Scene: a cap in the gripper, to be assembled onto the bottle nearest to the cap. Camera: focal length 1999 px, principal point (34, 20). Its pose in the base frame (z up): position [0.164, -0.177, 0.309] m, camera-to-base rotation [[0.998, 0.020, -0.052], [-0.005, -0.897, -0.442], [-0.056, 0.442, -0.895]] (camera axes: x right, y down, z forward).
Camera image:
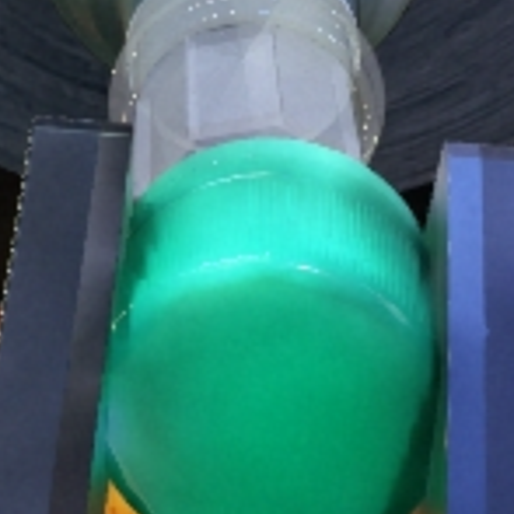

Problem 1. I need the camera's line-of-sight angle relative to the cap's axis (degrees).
28
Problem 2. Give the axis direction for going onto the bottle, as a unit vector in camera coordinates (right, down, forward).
[0.06, -0.44, 0.90]
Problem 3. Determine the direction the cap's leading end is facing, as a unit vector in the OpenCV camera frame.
[0.12, -0.35, 0.93]
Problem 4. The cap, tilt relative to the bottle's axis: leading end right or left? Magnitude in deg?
3° right
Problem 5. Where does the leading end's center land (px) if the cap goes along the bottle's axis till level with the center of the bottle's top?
(262, 195)
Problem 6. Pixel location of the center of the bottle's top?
(255, 216)
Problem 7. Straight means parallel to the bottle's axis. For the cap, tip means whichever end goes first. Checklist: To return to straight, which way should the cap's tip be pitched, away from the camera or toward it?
The tip should be pitched 6° toward the camera.
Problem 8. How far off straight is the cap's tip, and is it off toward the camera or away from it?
6°, away from the camera
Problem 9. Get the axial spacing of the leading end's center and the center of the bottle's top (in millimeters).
13
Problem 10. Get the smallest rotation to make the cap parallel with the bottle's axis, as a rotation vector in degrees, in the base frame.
[6, 3, 0]
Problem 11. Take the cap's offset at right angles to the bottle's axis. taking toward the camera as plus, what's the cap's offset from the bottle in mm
+2 mm
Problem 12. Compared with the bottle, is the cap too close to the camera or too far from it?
Too close
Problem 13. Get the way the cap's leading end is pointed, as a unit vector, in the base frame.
[0.06, -0.10, -0.99]
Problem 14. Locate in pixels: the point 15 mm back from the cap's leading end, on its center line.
(268, 381)
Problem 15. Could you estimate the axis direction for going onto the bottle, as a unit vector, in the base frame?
[0.00, 0.00, -1.00]
